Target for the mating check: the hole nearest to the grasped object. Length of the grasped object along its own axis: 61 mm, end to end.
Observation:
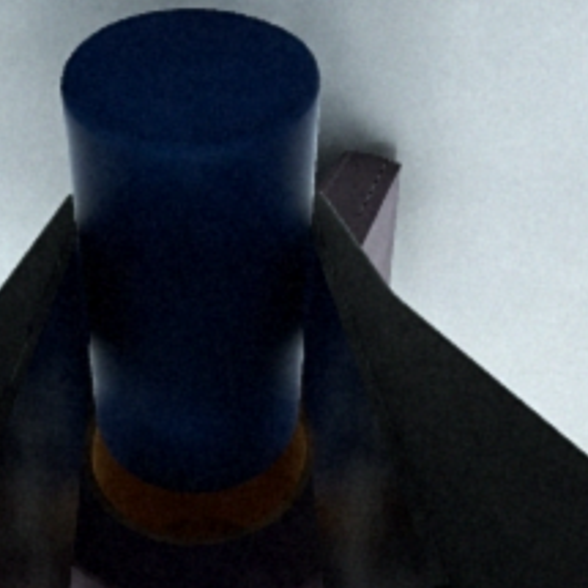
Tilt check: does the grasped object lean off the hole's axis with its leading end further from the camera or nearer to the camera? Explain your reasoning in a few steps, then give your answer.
If it were straight, the grasped object would be seen about 42° from end-on
It's seen about 39° from end-on
Its back end leans 42 - 39 = 3° nearer to the camera, so its leading end points further from the camera
=> Further

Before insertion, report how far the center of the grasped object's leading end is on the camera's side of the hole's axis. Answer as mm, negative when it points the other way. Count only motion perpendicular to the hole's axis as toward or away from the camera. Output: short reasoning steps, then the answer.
Leading end at (198, 411), hole at (199, 445)
Gap along the axis ≈ 1.1 mm
Pushed straight in, it lands at (198, 416)
Its miss has a component of 28.8 px further from the camera
Scale that way ≈ 5.29 px/mm
Offset = 28.8 / 5.29 = 5.4 mm
=> -5.4

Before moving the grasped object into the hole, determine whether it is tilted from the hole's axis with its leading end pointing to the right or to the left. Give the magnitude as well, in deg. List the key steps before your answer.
Leading end at (198, 411)
50 mm back along its center line: (193, 144)
If it were straight, that would be at (186, 130)
The difference has a component of 6.2 px to the right
At about 8.21 px/mm, that's 6.2 / 8.21 = 0.8 mm
Its back end leans asin(0.8 / 50) = 1° that way, so its leading end points to the left
=> Left, 1°
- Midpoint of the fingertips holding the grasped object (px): (203, 233)
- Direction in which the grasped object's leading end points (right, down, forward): [0.03, 0.80, 0.60]
